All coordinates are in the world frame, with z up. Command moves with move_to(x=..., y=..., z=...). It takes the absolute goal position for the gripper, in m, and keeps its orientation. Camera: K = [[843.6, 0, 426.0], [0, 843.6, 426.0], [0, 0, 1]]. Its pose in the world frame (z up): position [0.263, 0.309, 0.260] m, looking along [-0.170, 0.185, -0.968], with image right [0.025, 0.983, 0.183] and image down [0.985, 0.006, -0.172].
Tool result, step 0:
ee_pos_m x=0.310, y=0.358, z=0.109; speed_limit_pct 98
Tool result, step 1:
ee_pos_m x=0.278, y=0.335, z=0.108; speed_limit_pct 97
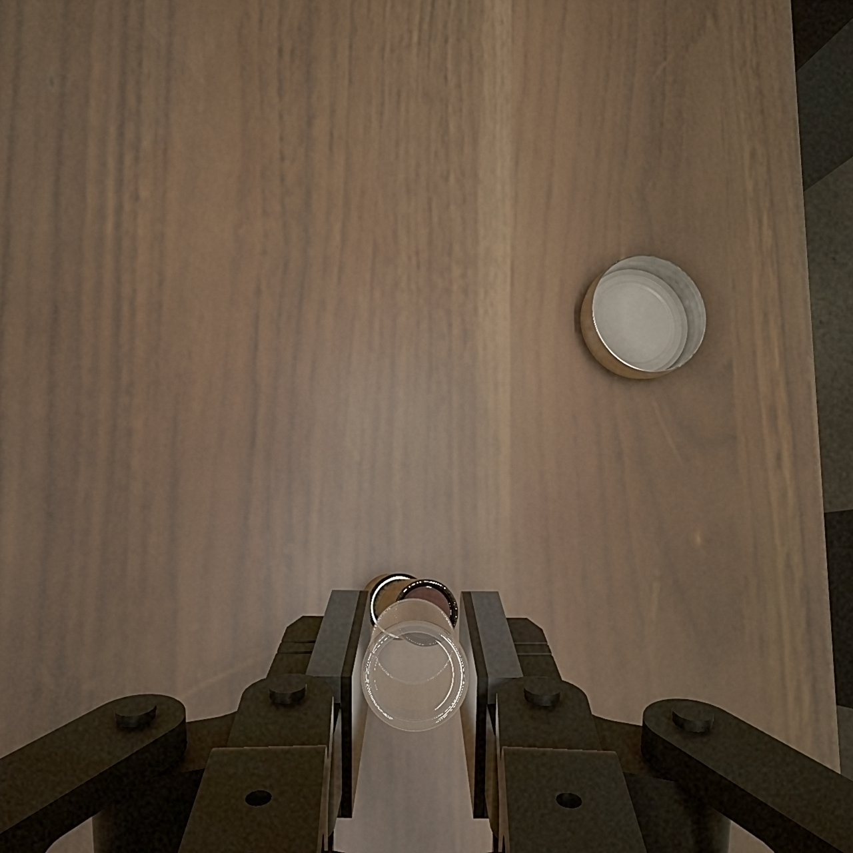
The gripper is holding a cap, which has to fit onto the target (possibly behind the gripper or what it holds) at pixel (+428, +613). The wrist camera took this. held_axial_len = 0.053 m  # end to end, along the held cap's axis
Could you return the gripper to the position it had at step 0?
move_to(x=0.310, y=0.358, z=0.109)

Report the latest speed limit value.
97%

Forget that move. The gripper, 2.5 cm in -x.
move_to(x=0.253, y=0.335, z=0.108)
